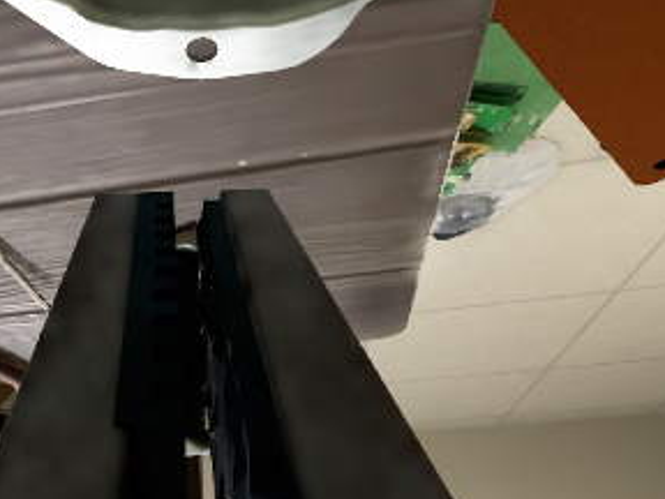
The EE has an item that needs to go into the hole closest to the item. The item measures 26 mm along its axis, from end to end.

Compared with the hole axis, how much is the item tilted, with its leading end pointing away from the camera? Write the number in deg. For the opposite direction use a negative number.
-15

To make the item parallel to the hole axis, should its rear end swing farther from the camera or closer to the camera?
Closer

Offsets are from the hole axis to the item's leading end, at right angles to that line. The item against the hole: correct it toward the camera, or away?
toward the camera

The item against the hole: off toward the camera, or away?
away

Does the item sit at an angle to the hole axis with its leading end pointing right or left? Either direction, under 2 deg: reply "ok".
ok

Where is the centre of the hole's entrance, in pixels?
[201, 50]

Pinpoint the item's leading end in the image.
[182, 247]

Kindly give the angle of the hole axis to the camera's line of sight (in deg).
42 deg

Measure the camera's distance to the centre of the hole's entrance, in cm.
9.2 cm

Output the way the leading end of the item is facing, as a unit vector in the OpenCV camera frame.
[-0.03, -0.96, 0.28]

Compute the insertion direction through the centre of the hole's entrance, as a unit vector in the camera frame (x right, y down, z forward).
[-0.03, -0.85, 0.52]

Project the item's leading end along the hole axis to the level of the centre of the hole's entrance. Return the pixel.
[177, 99]

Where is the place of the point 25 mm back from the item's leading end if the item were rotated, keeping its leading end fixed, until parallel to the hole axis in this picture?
[189, 439]

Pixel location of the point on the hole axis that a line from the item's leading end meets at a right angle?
[212, 205]
